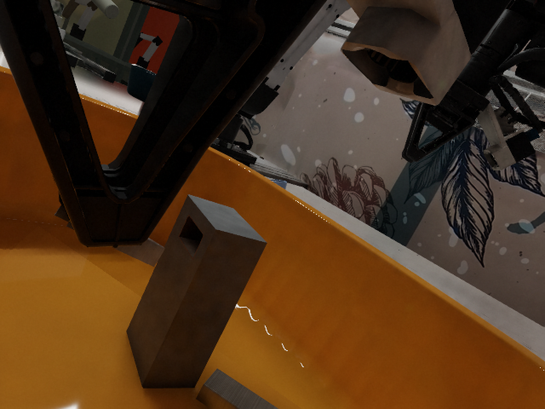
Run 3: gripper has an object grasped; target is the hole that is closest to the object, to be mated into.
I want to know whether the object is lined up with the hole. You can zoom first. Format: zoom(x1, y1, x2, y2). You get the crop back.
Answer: zoom(90, 170, 250, 330)
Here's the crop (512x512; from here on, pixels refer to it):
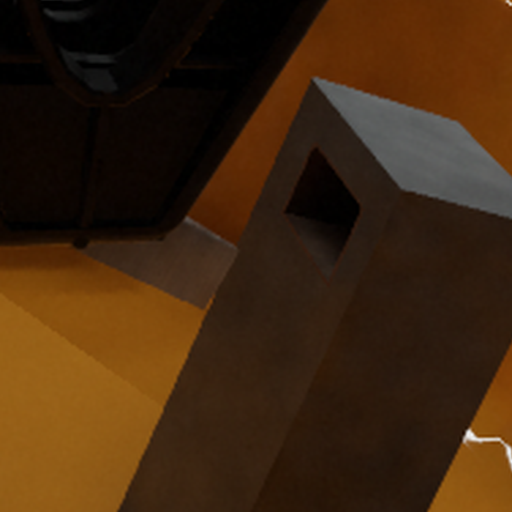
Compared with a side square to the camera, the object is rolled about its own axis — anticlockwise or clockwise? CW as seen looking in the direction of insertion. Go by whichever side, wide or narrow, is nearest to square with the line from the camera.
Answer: Clockwise
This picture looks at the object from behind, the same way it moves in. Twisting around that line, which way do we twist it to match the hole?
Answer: Clockwise.
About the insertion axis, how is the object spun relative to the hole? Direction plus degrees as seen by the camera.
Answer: CCW 14.7°
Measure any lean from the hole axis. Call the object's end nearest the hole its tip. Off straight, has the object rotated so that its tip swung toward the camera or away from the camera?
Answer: Away from the camera
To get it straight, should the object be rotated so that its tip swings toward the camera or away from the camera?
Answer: Toward the camera
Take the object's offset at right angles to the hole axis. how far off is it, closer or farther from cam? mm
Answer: closer, 5.3 mm
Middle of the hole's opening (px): x=321, y=210
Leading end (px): x=192, y=259
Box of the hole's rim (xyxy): [283, 144, 362, 282]
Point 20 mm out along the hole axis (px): x=131, y=164
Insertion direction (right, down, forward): [0.77, 0.26, 0.59]
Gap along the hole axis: 13.9 mm
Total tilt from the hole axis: 15.2°
